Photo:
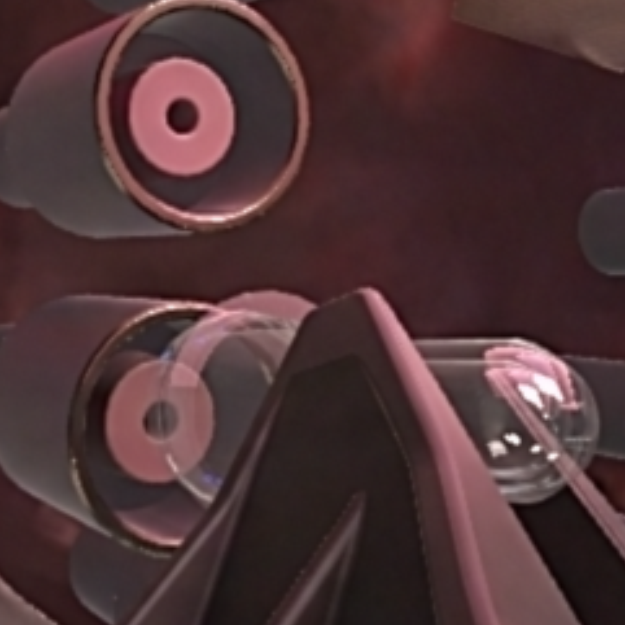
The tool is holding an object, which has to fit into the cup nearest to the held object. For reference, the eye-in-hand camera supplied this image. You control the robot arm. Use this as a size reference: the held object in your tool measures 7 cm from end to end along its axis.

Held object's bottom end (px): [225, 408]
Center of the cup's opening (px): [185, 428]
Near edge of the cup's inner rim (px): [88, 403]
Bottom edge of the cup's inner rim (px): [158, 540]
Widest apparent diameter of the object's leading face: 181 px
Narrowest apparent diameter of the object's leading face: 154 px
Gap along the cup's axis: 16.6 mm

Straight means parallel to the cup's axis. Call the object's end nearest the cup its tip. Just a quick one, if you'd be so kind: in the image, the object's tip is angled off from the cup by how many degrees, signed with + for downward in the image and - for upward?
+5°

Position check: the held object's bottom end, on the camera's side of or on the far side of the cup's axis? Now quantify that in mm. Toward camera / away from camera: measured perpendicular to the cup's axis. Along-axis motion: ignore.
Camera's side, 3.1 mm

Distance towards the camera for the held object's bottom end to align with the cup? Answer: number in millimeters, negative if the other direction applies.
-3.1
